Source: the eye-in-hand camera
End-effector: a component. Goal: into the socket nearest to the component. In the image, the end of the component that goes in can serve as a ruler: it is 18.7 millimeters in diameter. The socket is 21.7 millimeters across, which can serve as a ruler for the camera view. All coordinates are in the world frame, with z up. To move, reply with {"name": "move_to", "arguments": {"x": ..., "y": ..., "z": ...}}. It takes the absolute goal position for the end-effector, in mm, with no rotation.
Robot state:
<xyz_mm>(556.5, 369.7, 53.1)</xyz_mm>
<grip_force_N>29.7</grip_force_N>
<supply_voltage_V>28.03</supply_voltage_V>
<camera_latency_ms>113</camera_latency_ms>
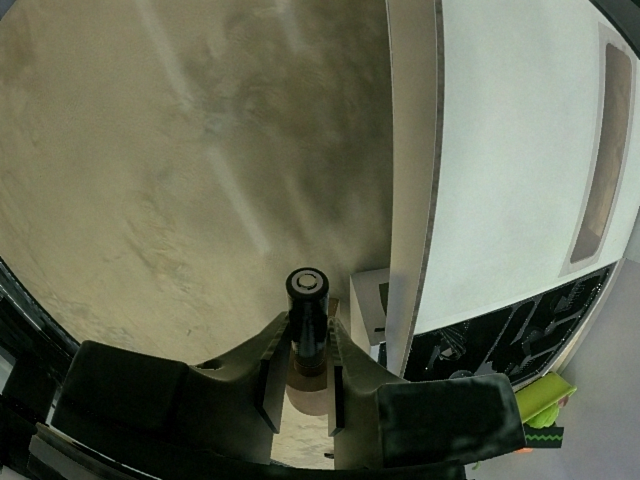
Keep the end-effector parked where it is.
{"name": "move_to", "arguments": {"x": 556.5, "y": 369.7, "z": 53.1}}
